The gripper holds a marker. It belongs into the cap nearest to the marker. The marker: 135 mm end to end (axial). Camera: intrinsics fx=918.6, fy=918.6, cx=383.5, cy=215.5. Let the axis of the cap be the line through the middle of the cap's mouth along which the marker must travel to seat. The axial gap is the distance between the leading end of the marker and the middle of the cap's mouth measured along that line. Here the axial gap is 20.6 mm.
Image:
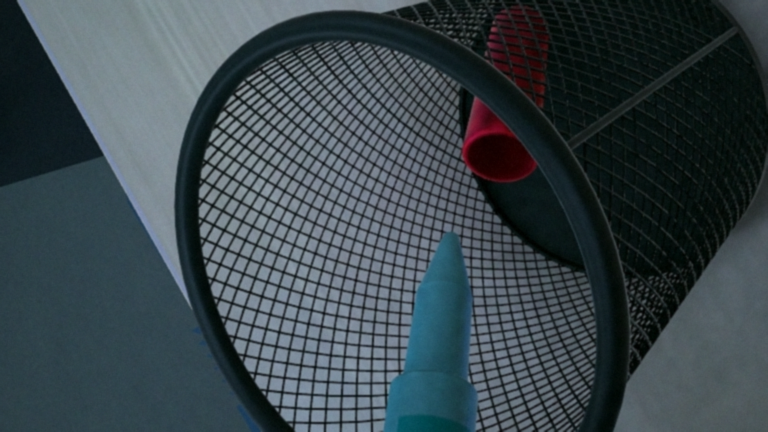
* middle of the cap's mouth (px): (499, 157)
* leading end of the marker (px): (451, 235)
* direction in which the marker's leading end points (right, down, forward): [0.13, -0.79, 0.60]
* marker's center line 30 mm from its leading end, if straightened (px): (426, 361)
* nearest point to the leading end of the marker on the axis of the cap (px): (487, 232)
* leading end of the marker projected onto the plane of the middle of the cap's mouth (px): (465, 161)
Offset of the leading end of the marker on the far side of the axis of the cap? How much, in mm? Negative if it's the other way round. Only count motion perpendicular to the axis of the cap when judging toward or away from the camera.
3
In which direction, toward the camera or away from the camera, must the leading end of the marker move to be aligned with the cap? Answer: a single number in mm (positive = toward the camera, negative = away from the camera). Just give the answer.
3
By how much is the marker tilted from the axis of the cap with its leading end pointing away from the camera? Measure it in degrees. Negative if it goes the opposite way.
-1
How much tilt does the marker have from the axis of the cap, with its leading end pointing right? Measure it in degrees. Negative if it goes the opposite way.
-4
